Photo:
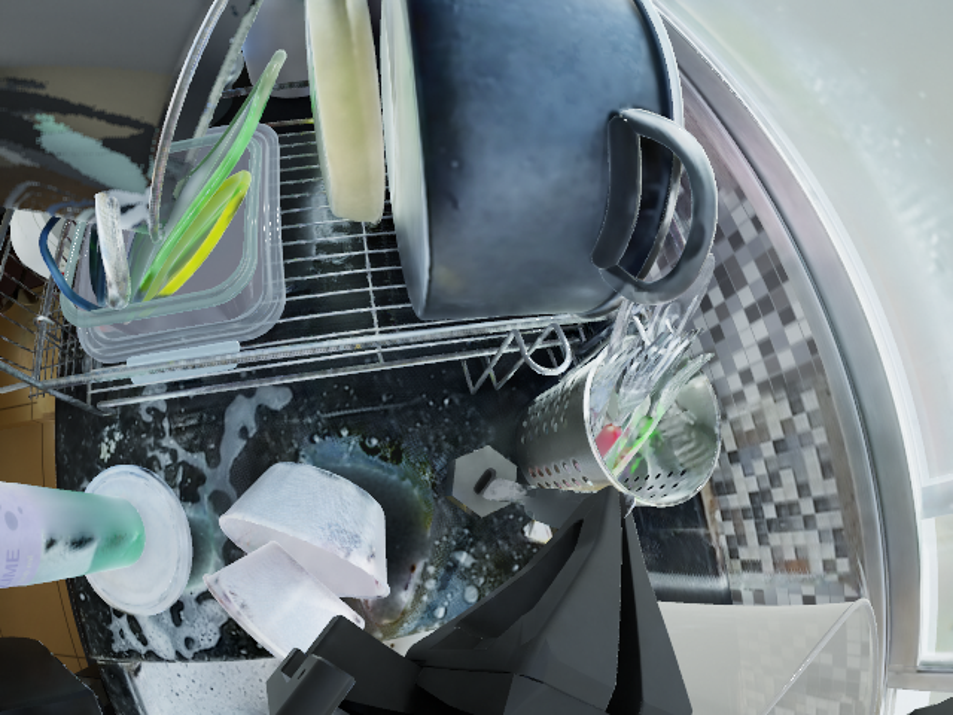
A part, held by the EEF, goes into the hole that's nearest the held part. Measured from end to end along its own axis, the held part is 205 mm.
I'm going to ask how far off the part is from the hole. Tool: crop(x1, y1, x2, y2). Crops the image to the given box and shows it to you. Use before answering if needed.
crop(440, 440, 590, 590)
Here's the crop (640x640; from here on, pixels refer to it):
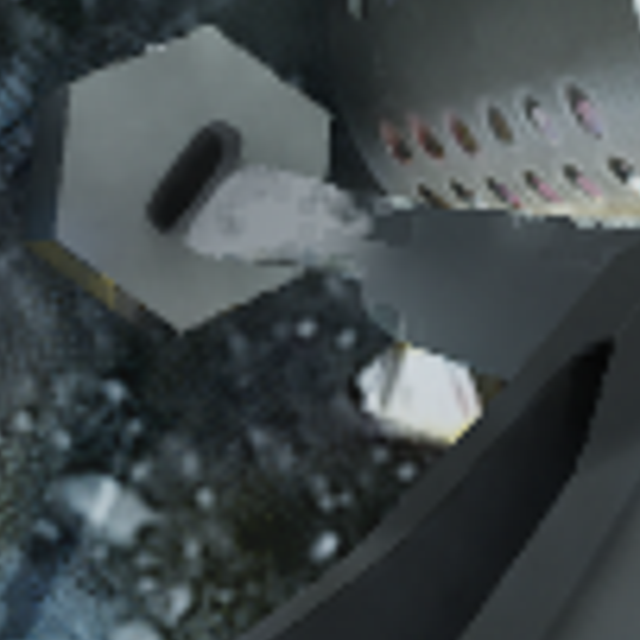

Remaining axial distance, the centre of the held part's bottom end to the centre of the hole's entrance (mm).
Hard to tell from this far: about 0 to 27 mm. A closer look would help.
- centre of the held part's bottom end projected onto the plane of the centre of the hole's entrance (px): (207, 206)
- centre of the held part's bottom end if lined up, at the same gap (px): (200, 176)
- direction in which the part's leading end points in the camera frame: [-0.16, 0.25, 0.95]
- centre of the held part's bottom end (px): (212, 205)

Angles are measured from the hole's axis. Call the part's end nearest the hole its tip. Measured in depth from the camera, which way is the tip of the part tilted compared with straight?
Away from the camera

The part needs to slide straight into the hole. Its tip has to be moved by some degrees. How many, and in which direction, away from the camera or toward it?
6 degrees, toward the camera.
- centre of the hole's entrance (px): (195, 177)

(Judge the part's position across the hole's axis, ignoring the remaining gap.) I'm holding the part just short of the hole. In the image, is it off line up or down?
down
